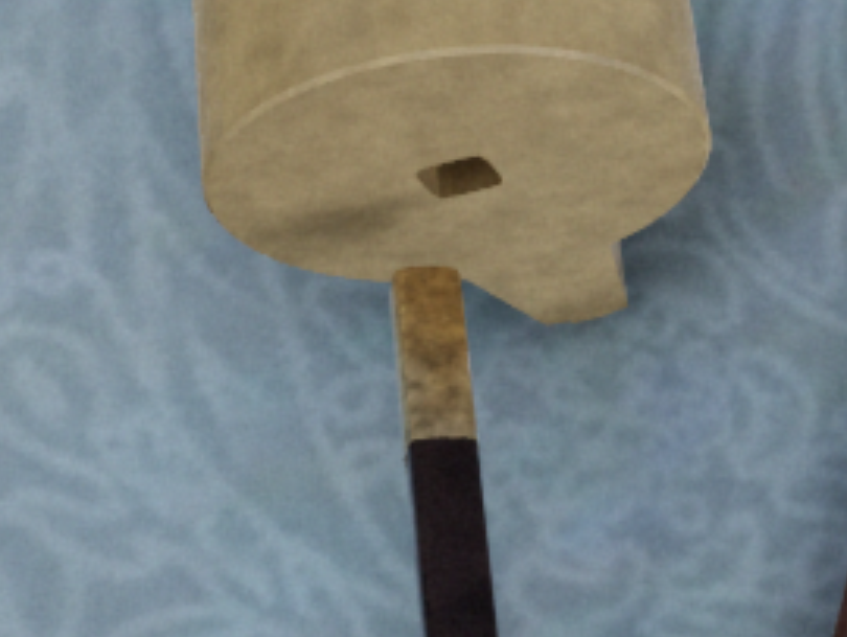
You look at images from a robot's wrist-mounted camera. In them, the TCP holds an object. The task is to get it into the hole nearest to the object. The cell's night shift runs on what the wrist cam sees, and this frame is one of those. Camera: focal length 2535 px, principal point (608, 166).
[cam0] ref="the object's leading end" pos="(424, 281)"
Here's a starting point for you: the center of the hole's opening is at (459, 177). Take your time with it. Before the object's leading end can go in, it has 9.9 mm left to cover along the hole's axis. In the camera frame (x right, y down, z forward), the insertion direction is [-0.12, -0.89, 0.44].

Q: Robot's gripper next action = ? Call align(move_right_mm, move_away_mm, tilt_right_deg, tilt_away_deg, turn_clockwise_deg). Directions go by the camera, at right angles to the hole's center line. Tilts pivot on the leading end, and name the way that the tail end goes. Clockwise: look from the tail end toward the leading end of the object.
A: align(4.6, -3.1, 0, 15, -26)
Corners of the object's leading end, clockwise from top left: (391, 260), (460, 259), (455, 302), (387, 303)
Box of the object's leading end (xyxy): [387, 259, 460, 303]
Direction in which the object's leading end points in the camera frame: [-0.13, -0.75, 0.65]
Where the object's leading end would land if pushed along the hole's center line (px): (415, 195)
